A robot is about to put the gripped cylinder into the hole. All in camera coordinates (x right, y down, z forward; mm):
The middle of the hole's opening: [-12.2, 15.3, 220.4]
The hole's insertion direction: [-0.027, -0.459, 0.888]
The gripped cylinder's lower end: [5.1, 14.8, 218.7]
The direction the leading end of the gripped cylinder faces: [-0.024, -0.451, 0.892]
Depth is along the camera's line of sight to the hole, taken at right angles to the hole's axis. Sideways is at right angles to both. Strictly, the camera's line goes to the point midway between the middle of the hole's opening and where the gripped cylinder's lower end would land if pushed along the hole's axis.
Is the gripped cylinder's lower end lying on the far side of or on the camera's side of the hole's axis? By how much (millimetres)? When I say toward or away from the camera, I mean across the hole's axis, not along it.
0.9 mm to the camera's side

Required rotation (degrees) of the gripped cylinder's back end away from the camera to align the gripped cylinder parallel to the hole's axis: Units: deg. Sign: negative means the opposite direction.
0.5

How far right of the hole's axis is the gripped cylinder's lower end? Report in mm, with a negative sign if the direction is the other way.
17.3
